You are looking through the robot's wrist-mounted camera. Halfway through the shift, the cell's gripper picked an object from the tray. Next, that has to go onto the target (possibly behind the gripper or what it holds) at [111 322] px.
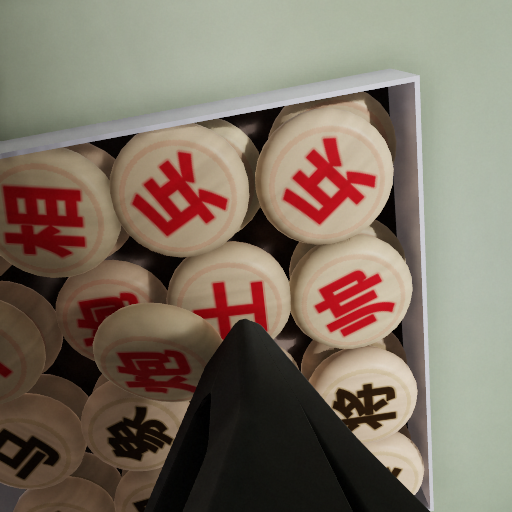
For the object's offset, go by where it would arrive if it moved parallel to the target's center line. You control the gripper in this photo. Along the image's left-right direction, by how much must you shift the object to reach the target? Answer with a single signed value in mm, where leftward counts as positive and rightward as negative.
+12 mm

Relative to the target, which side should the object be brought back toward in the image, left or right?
Left

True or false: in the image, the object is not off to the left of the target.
True

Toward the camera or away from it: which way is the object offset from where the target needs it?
Toward

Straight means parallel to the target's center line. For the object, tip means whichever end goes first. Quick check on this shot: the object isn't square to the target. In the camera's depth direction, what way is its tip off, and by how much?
Toward the camera, 20.4°

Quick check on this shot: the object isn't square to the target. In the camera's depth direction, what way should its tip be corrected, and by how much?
Away from the camera, 20.4°

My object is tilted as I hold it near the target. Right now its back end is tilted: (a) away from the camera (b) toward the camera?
a
